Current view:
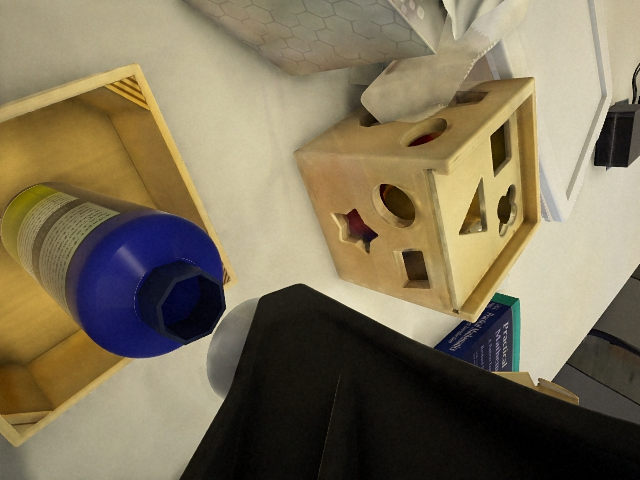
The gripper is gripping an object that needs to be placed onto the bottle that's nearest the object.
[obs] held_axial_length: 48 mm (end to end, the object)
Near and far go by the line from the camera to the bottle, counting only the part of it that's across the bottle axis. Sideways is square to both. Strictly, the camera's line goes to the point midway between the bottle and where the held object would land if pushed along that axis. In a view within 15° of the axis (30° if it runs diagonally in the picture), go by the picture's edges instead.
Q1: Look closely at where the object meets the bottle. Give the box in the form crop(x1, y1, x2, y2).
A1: crop(100, 200, 310, 410)
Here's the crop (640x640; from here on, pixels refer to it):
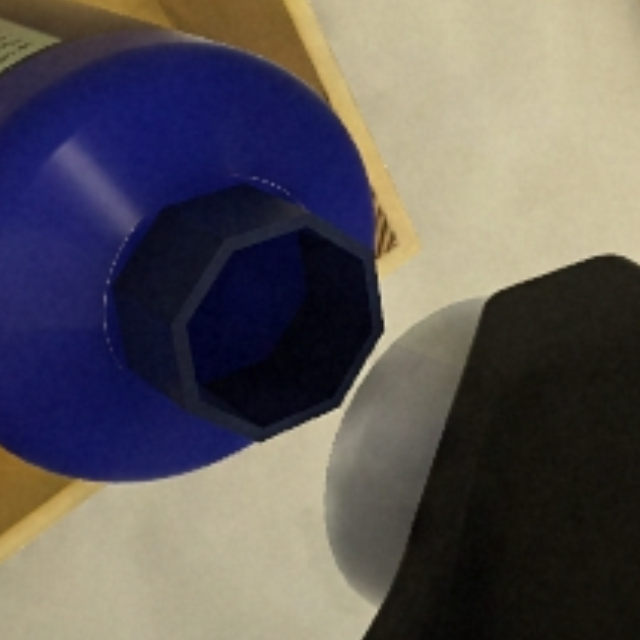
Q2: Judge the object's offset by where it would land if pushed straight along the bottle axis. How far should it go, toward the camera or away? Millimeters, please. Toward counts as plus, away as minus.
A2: +6 mm
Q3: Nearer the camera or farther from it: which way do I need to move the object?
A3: Nearer the camera.
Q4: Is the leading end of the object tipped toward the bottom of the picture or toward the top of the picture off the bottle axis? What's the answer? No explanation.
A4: down
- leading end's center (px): (463, 455)
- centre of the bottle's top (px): (285, 328)
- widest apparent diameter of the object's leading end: 341 px
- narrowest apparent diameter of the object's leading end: 237 px
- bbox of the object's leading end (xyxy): [322, 294, 582, 618]
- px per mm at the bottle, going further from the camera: 8.4
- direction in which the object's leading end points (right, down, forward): [-0.72, -0.11, 0.68]
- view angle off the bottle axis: 34°
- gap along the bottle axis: 2.5 cm
